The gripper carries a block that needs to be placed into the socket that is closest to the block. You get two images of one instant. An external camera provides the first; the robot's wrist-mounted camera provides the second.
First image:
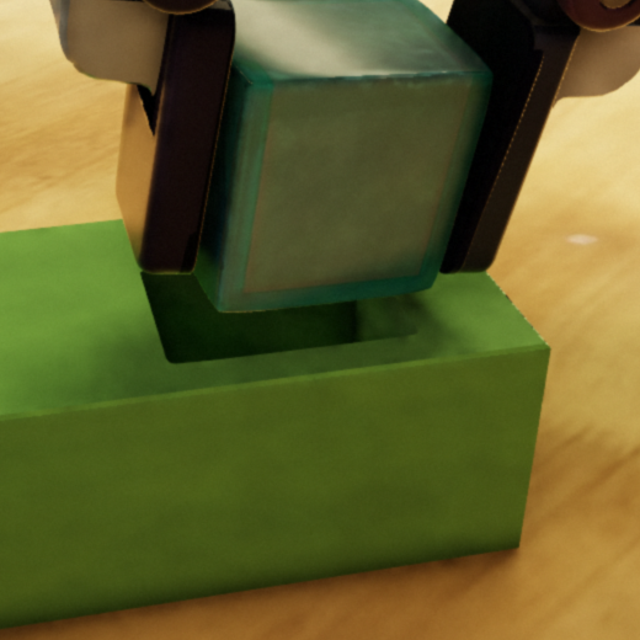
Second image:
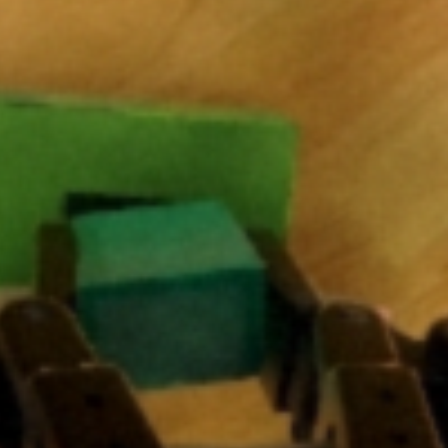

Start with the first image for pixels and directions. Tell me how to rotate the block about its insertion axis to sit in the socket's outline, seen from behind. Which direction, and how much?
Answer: Clockwise, 9.1 degrees
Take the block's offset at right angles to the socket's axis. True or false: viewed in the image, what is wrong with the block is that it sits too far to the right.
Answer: True
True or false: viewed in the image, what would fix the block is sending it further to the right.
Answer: False
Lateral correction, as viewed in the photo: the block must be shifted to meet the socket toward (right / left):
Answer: Left
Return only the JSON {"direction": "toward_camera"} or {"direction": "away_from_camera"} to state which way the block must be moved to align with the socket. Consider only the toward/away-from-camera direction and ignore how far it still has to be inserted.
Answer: {"direction": "toward_camera"}
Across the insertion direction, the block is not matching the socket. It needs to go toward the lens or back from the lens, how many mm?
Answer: Toward the lens, 2.1 mm.
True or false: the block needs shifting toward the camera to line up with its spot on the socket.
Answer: True
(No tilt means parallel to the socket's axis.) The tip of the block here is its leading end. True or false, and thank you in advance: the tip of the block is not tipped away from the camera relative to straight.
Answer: False
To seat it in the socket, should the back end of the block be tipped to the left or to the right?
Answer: left
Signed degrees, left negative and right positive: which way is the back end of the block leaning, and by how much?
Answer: +9.0°
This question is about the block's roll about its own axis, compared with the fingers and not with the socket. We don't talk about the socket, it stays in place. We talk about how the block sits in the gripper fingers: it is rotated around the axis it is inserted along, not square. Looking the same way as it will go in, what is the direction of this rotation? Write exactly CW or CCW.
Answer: CCW
